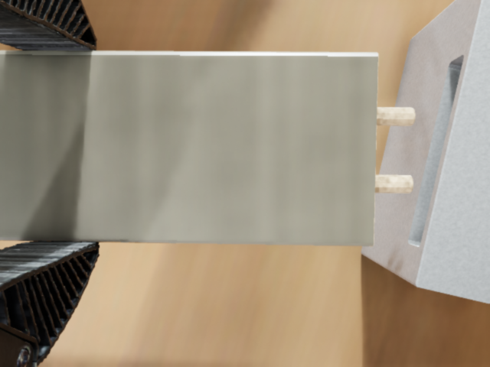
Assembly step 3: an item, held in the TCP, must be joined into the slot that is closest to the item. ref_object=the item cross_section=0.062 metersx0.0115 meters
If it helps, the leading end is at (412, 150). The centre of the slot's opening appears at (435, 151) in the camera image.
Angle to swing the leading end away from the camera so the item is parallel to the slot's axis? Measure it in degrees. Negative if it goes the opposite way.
0
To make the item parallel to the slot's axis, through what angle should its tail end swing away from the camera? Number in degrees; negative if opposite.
0
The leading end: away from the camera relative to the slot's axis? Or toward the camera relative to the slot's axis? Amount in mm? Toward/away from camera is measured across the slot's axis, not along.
Toward, 6.6 mm
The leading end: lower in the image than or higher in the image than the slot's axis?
Lower
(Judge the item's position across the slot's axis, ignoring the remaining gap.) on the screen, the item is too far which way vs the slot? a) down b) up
a
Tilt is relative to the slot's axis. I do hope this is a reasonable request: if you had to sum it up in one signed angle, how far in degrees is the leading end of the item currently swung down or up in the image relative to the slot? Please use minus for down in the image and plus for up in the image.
+13°
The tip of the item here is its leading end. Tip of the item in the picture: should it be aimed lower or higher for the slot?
lower
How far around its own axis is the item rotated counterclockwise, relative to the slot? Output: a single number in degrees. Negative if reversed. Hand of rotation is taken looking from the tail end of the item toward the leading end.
-4
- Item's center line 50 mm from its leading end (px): (259, 149)
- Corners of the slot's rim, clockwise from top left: (449, 62), (464, 53), (419, 247), (407, 243)
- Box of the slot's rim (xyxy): [407, 53, 464, 247]
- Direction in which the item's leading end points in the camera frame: [1.00, 0.01, -0.03]
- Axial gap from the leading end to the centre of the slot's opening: 9.1 mm
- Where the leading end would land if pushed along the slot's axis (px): (439, 156)
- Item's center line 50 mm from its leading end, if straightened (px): (263, 115)
